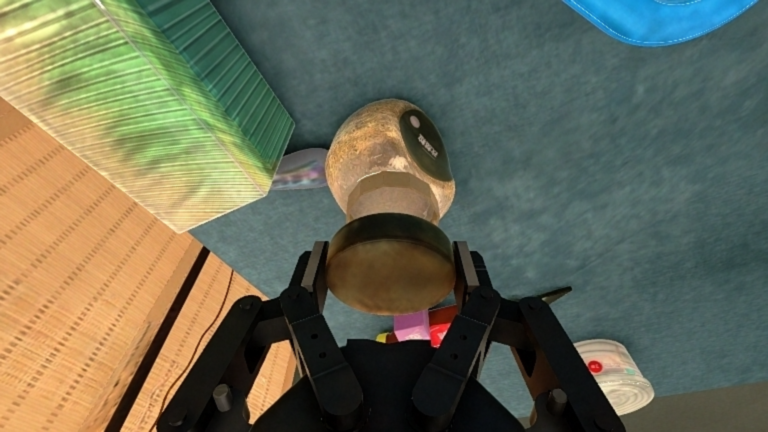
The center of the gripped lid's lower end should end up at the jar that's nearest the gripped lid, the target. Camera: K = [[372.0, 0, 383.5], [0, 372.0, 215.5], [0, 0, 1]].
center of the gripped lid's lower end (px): (390, 255)
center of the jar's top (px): (392, 222)
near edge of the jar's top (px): (392, 184)
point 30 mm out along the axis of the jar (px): (392, 258)
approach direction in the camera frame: [0.01, -0.66, 0.75]
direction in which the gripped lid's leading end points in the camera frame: [0.02, -0.71, 0.71]
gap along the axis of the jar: 36.4 mm
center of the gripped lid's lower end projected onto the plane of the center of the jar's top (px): (390, 210)
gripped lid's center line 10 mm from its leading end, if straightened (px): (390, 269)
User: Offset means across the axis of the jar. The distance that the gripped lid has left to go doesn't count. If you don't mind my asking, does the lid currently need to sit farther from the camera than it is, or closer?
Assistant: farther
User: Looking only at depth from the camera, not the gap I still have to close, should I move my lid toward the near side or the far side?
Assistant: Toward the far side.
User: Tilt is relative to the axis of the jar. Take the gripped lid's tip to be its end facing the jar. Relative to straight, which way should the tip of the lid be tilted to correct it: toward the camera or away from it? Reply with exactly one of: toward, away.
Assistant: away
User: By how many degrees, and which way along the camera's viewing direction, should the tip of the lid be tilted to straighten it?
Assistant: 4° away from the camera
